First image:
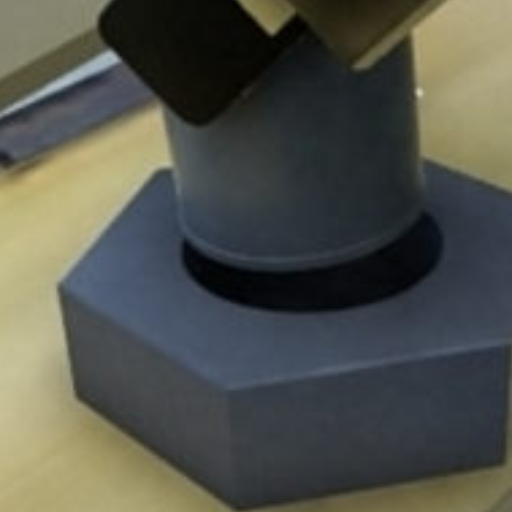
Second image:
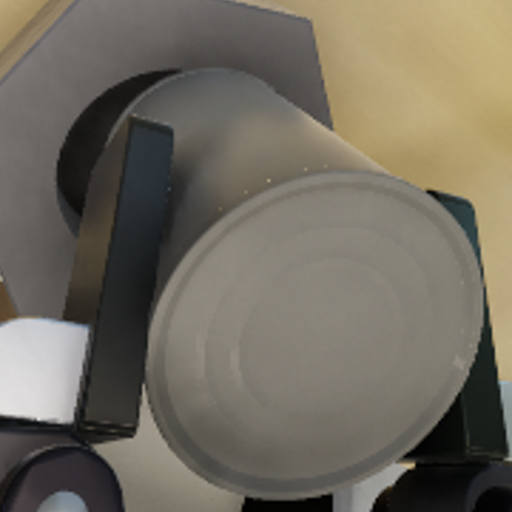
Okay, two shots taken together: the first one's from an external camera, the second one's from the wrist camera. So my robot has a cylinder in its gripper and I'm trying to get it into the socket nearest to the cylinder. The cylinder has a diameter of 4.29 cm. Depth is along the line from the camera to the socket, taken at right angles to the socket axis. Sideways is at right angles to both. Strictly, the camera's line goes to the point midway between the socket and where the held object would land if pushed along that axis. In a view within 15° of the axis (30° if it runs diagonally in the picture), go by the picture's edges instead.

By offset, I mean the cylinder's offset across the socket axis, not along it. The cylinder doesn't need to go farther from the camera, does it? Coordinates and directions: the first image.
No, it doesn't.

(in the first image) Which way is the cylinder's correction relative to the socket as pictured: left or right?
Right

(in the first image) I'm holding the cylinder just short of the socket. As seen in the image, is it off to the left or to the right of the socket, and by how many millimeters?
To the left, 1.2 mm

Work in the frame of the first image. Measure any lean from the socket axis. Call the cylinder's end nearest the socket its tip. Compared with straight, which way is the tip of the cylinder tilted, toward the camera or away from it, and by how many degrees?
Away from the camera, 2°

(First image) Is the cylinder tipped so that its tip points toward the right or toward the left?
Its tip points toward the right.

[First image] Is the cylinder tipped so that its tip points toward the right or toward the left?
Its tip points toward the right.
